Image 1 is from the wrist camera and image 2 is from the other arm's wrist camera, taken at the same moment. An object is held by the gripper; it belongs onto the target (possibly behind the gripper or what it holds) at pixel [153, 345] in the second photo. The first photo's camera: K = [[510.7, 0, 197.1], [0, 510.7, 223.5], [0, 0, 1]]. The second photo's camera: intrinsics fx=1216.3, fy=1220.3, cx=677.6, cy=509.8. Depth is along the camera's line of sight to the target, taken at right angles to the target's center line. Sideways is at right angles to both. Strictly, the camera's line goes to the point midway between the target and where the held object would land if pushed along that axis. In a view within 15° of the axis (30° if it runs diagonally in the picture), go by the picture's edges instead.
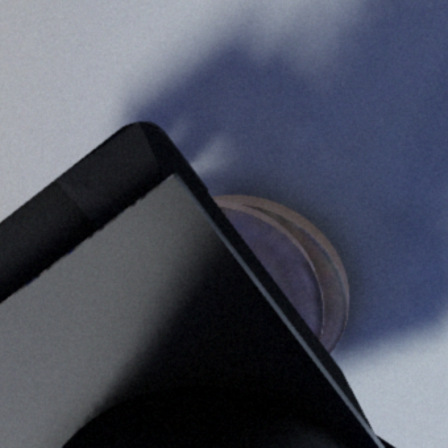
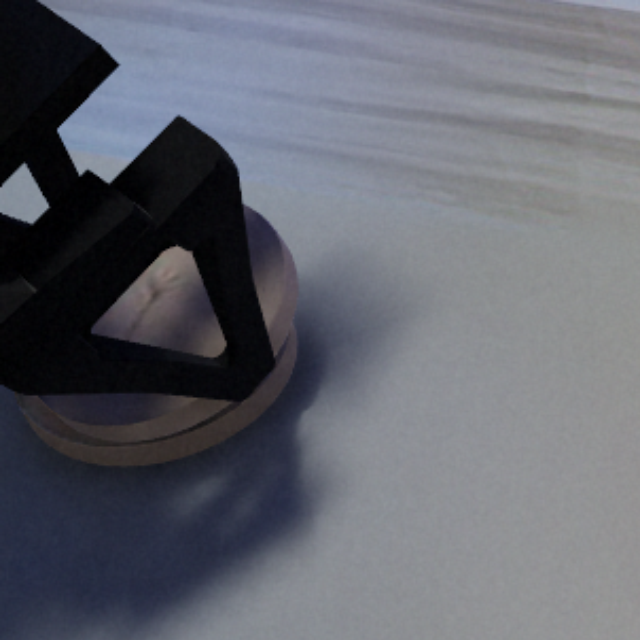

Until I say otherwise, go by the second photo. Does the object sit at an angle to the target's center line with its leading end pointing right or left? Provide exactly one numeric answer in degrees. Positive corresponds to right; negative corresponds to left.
14

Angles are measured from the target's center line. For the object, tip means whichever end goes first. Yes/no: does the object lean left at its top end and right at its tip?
yes

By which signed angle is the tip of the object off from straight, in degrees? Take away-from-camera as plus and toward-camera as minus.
+4°

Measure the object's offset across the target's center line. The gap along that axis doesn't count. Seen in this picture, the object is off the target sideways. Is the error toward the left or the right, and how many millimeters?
Toward the right, 7 mm

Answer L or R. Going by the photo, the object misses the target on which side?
R

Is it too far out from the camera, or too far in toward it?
Too far in toward the camera, 6 mm.

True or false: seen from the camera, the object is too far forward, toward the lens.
True
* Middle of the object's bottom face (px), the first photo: [209, 305]
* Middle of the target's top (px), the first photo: [238, 300]
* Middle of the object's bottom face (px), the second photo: [170, 323]
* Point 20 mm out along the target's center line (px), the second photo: [127, 293]
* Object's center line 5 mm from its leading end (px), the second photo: [160, 312]
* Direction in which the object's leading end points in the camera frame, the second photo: [0.20, 0.46, 0.87]
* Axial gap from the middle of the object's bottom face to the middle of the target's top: 1.0 cm
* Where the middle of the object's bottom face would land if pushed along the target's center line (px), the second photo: [182, 348]
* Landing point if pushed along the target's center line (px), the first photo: [216, 291]

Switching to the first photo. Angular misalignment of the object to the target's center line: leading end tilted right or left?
Left
